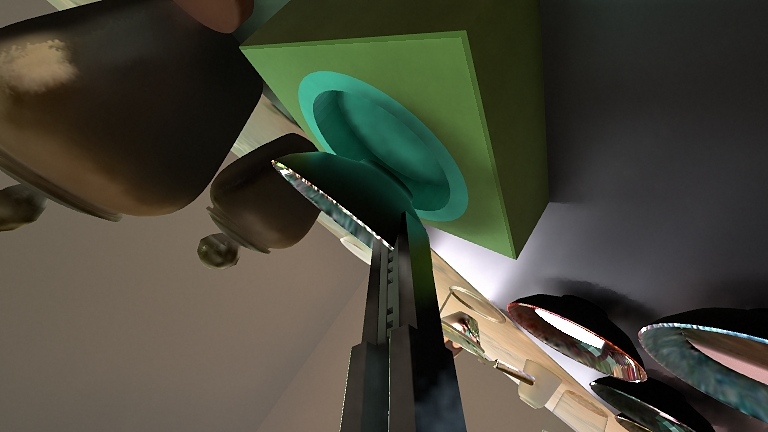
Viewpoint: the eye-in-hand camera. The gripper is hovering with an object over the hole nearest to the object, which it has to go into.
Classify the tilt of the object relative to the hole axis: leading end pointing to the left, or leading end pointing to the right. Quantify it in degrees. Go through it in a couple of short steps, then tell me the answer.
Leading end at (387, 180)
20 mm back along its center line: (360, 214)
If it were straight, that would be at (361, 214)
The difference has a component of 0.7 px to the left
At about 2.27 px/mm, that's 0.7 / 2.27 = 0.3 mm
Its tail end leans asin(0.3 / 20) = 1° that way, so its leading end points to the right
=> 1° right
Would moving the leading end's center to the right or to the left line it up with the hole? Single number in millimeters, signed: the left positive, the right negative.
9.2
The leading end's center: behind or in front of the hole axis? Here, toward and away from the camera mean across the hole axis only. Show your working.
Leading end at (387, 180), hole at (378, 159)
Gap along the axis ≈ 3.9 mm
Pushed straight in, it lands at (392, 174)
Its miss has a component of 3.0 px away from the viewer
Scale that way ≈ 0.88 px/mm
Offset = 3.0 / 0.88 = 3.4 mm
=> Behind
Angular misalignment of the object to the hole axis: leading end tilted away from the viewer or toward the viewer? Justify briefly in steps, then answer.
If it were straight, the object would be seen about 68° from end-on
It's seen about 76° from end-on
Its tail end leans 76 - 68 = 8° away from the viewer, so its leading end points toward the viewer
=> Toward
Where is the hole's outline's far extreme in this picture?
(363, 181)
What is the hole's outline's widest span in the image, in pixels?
169
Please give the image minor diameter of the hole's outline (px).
70
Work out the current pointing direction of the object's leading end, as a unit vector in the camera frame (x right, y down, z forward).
[0.61, -0.78, 0.16]
